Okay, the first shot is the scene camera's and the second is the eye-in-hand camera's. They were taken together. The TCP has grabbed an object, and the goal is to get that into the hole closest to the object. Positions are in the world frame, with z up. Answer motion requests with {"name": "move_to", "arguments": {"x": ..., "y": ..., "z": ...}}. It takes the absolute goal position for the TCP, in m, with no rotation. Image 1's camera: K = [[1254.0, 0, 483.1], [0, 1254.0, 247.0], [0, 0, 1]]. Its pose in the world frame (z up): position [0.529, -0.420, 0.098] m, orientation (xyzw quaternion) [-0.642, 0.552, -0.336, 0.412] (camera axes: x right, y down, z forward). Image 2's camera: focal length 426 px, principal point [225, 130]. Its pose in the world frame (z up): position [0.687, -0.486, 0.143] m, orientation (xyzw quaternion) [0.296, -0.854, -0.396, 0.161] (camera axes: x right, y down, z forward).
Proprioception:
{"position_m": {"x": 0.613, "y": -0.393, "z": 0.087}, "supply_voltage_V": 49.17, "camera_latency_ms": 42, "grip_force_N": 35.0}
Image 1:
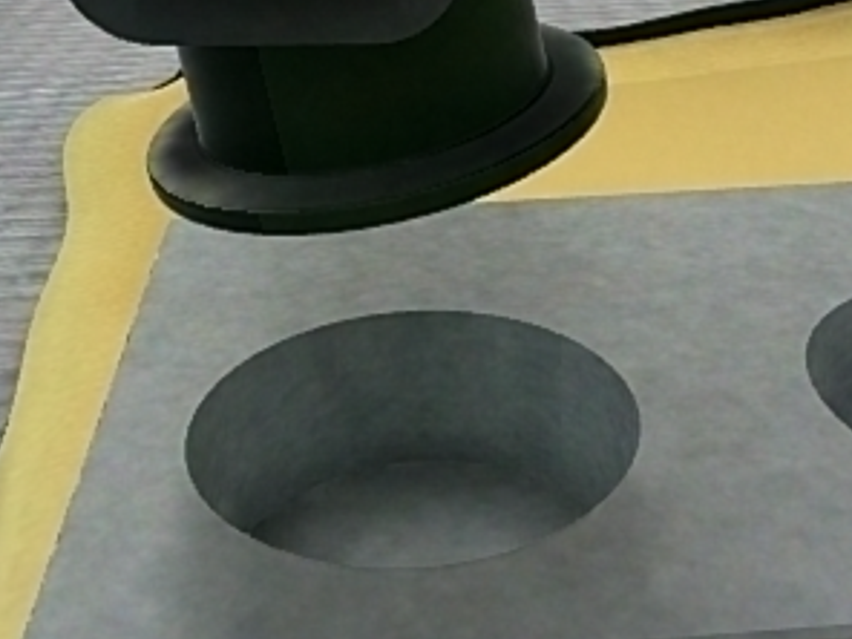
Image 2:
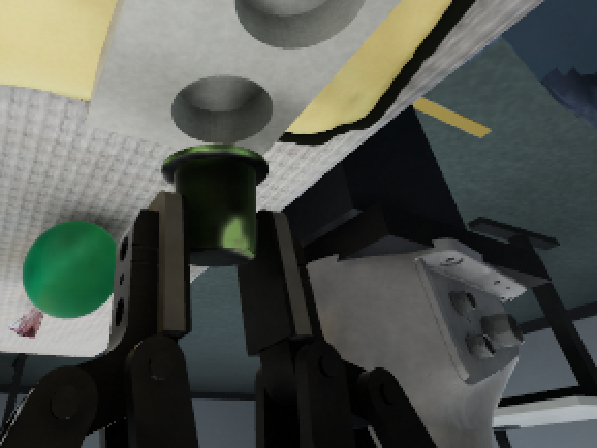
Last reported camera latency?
42 ms

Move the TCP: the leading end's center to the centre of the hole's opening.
{"name": "move_to", "arguments": {"x": 0.611, "y": -0.395, "z": 0.063}}

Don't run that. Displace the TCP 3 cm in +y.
{"name": "move_to", "arguments": {"x": 0.613, "y": -0.363, "z": 0.087}}
